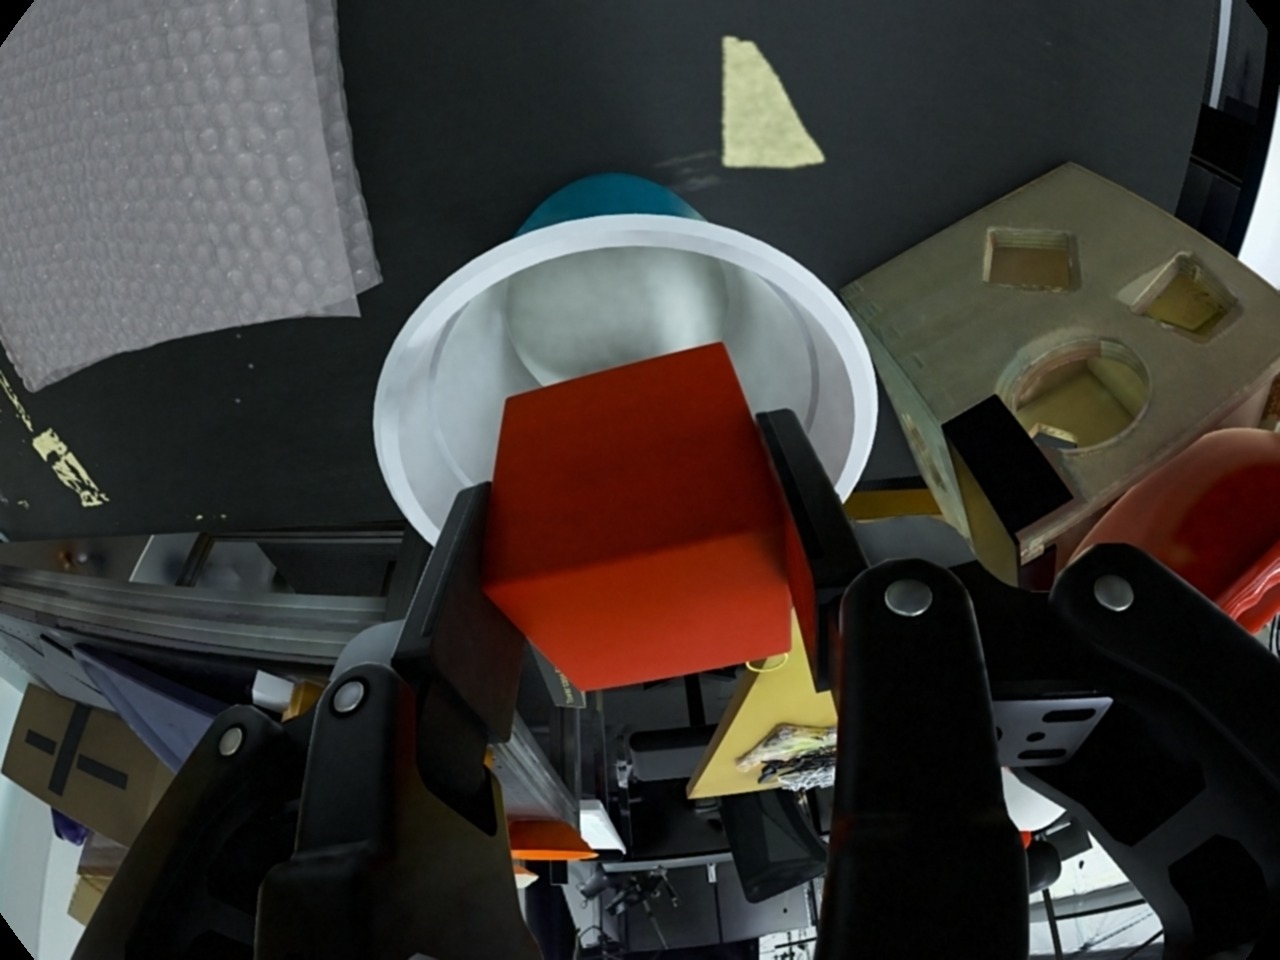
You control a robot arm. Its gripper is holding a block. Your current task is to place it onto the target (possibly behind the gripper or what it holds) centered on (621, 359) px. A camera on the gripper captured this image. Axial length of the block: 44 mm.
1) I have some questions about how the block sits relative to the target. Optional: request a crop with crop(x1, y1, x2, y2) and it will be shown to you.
crop(400, 280, 840, 720)
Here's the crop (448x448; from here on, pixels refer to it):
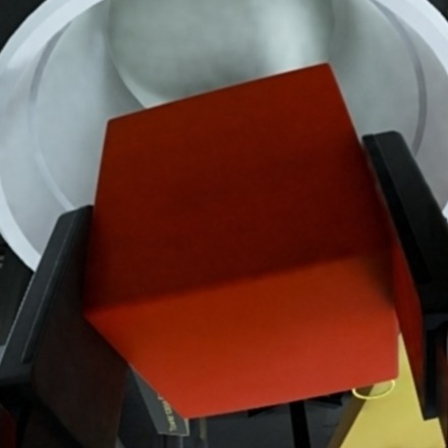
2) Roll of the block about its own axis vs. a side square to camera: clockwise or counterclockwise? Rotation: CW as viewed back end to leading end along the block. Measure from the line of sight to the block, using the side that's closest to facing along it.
counterclockwise
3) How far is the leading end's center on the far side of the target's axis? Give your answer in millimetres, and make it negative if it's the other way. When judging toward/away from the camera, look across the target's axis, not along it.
4.2
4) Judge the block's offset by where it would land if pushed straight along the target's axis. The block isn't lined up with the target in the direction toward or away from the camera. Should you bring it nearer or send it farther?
Nearer
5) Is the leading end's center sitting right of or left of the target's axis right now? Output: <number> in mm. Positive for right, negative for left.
2.0
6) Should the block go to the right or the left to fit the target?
It should go to the left.
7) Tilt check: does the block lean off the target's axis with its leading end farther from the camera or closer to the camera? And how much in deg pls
closer, 1 degree
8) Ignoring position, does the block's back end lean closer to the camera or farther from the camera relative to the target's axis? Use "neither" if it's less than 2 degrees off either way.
neither
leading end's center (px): (243, 169)
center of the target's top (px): (225, 81)
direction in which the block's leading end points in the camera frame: [-0.08, -0.72, 0.69]
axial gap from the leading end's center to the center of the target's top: 29.0 mm
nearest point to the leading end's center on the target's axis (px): (231, 155)
